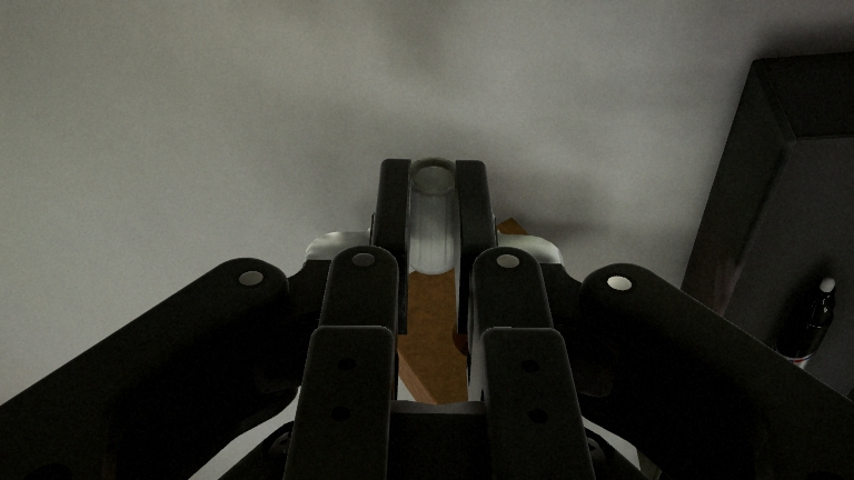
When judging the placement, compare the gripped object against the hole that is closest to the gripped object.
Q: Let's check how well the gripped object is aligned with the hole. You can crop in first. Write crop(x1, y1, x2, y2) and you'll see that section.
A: crop(350, 100, 650, 400)
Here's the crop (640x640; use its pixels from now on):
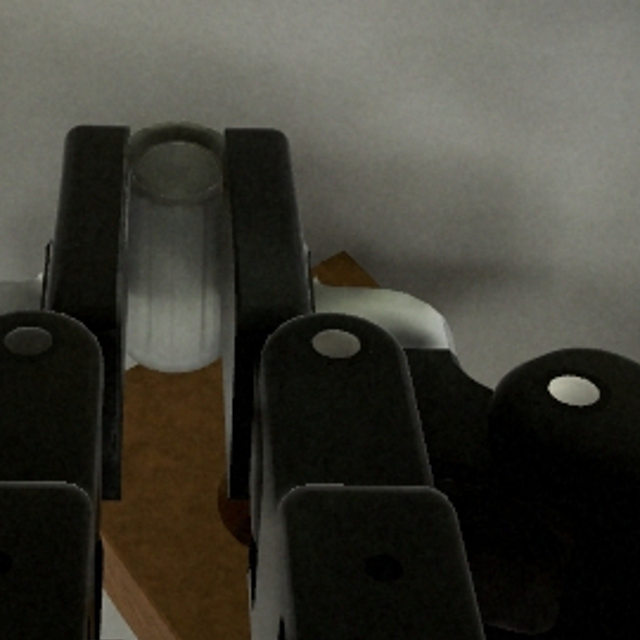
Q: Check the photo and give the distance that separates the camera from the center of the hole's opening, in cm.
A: 22.8 cm
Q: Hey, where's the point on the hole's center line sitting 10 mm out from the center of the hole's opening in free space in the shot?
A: (281, 457)
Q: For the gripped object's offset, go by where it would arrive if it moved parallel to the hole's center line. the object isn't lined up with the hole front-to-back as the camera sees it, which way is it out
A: forward, toward the camera
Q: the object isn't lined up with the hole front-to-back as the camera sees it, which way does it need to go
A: back, away from the camera
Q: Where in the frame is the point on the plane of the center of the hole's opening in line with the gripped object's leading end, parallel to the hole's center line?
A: (207, 527)
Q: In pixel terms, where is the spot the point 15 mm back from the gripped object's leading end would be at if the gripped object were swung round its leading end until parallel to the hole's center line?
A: (161, 244)
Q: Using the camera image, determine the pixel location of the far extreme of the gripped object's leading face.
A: (170, 282)
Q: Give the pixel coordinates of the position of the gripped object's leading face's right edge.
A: (233, 324)
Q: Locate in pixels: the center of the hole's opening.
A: (284, 496)
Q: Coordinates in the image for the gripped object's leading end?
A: (174, 327)
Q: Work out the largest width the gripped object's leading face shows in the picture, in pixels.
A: 119
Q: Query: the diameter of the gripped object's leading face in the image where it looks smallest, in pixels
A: 91
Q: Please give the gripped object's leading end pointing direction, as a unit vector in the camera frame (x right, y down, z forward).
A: [-0.01, 0.65, 0.76]
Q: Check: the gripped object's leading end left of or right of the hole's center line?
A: left
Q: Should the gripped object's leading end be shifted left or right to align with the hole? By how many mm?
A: 11 mm right
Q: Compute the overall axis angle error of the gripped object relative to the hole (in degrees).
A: 7
